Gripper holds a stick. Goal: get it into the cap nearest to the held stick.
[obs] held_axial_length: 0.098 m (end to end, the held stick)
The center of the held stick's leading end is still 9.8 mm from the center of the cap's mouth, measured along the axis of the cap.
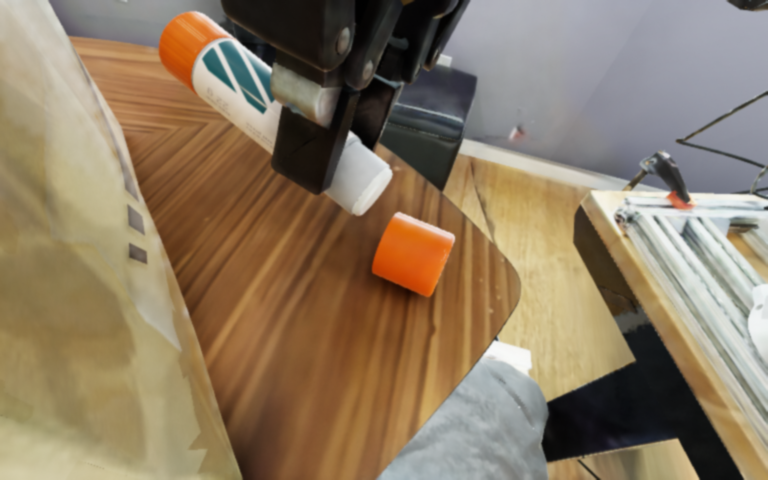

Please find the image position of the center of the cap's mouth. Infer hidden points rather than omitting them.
(386, 242)

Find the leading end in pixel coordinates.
(376, 195)

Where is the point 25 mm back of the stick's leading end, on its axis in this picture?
(327, 156)

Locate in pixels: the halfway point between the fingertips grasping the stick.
(327, 168)

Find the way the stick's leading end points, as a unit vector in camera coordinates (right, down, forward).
[0.78, 0.62, -0.02]

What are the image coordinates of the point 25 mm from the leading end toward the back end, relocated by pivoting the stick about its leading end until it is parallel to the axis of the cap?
(321, 173)

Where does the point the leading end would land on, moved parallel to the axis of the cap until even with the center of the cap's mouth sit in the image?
(399, 204)

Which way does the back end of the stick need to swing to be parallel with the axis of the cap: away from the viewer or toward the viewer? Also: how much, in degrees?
away, 8 degrees

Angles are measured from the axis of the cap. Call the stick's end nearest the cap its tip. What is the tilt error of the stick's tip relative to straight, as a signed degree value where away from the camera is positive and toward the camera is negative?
+8°

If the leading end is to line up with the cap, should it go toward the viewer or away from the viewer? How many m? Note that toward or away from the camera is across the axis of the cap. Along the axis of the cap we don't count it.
Unclear from this view: probably between 0.0040 m away and 0.0140 m away. I'd look again from closer, or from another side.

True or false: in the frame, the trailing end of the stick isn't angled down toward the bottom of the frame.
True

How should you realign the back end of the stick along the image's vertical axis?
Tilt it down

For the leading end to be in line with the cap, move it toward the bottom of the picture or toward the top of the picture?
down

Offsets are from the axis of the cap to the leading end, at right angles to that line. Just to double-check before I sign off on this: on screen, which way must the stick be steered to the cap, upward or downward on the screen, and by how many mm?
Downward, 16.4 mm
